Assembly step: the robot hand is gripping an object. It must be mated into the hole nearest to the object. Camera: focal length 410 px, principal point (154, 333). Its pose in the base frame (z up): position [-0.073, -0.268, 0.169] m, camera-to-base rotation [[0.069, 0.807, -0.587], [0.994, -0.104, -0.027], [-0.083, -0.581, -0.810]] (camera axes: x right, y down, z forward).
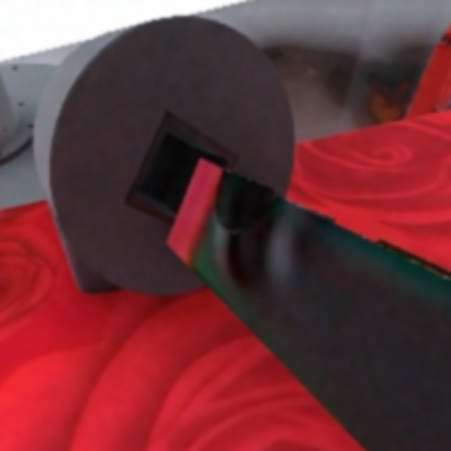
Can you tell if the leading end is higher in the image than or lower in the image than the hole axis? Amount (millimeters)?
3 mm lower
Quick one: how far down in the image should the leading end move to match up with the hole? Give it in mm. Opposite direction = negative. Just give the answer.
-3
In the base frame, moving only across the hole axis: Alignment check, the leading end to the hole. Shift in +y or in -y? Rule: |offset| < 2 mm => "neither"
neither
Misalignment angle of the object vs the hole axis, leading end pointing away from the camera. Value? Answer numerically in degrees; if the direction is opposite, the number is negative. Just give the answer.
0
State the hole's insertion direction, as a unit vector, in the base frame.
[-0.90, -0.29, -0.31]
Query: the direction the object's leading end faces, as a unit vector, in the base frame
[-0.91, -0.29, -0.30]
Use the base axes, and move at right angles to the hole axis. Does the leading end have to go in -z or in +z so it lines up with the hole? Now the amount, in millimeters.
3 mm +z
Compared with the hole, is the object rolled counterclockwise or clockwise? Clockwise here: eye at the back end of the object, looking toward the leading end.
counterclockwise
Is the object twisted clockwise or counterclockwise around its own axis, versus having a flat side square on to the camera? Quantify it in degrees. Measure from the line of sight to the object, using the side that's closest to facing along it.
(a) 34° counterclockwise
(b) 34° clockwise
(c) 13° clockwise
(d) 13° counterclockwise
d
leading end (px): (217, 214)
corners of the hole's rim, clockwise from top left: (169, 123), (229, 160), (193, 227), (134, 198)
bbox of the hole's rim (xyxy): [134, 123, 229, 227]
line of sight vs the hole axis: 26°
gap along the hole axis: 29 mm
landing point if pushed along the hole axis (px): (179, 189)
